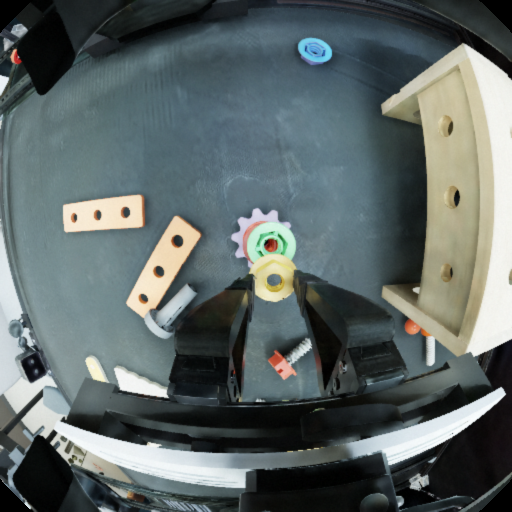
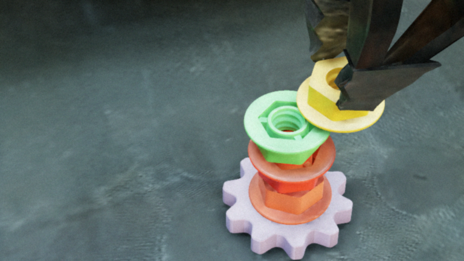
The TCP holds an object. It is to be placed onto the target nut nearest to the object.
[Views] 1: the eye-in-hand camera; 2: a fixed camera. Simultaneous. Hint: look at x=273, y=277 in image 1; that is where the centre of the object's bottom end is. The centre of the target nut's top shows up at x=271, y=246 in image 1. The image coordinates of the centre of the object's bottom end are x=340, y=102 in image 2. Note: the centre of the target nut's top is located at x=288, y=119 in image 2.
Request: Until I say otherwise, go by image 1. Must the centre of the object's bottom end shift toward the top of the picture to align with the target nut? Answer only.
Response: yes
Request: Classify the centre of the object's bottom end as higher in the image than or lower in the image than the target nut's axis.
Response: lower
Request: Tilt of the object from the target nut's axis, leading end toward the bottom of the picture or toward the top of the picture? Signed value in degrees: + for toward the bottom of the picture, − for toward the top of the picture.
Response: 0
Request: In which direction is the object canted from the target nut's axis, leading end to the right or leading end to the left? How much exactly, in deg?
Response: right, 1°
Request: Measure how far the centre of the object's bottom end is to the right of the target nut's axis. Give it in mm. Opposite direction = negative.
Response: 1.3
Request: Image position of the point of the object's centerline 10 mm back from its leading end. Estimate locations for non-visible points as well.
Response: x=274, y=281
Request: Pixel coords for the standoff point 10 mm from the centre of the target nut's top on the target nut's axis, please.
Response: x=272, y=249
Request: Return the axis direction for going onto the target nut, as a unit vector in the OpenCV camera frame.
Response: [0.00, -0.19, 0.98]
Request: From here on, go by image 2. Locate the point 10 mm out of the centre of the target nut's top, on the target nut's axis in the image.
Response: x=289, y=101
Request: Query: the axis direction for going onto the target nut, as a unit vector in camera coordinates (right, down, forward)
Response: [0.00, 0.70, 0.72]
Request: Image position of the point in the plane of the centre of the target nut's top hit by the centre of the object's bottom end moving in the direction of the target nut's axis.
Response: x=339, y=109
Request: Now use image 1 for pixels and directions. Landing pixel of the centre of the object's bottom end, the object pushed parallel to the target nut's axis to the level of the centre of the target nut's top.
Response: x=273, y=276
